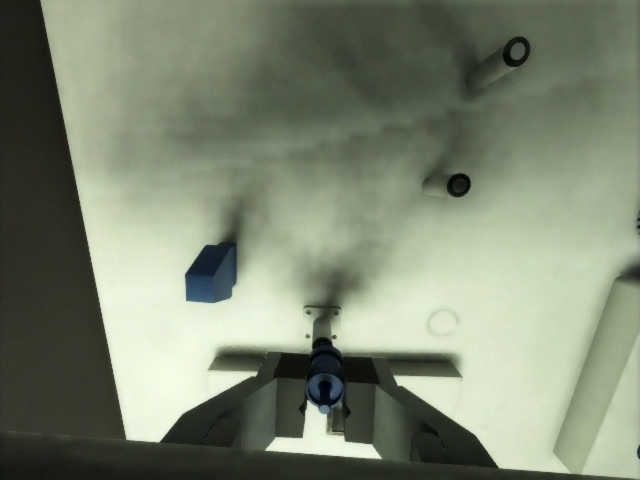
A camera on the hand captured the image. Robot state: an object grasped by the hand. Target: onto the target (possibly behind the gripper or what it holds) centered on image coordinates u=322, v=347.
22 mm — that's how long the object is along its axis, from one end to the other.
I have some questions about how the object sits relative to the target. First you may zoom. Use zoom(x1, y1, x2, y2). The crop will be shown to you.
zoom(240, 290, 390, 440)
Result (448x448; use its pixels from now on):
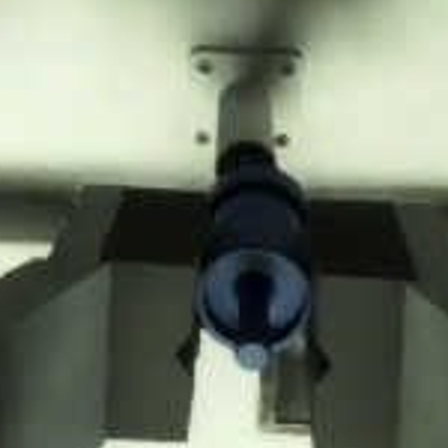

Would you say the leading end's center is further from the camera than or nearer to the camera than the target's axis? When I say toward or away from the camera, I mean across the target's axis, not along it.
Further

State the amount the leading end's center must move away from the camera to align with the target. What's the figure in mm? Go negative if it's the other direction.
-5.1

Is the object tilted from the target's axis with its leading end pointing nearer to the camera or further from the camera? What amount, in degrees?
Further, 7 degrees

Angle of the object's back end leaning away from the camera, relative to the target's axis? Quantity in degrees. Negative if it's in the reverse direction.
-7

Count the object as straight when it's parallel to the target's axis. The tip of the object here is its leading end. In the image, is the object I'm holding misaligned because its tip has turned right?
Yes

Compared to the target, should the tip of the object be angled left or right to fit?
Left.

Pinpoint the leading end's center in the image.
[256, 214]

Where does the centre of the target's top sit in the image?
[246, 170]

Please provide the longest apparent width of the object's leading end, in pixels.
112 px

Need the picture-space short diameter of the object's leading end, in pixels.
103 px

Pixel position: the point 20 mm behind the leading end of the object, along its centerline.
[253, 337]

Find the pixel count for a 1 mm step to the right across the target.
7.5

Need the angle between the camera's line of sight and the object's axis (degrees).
34 degrees

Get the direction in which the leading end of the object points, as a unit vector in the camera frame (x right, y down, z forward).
[0.05, -0.11, 0.99]

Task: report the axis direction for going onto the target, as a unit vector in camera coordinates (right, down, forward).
[-0.01, -0.23, 0.97]

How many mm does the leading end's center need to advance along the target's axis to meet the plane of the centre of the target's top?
2.1 mm

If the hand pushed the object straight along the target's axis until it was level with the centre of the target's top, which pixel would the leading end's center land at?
[256, 203]
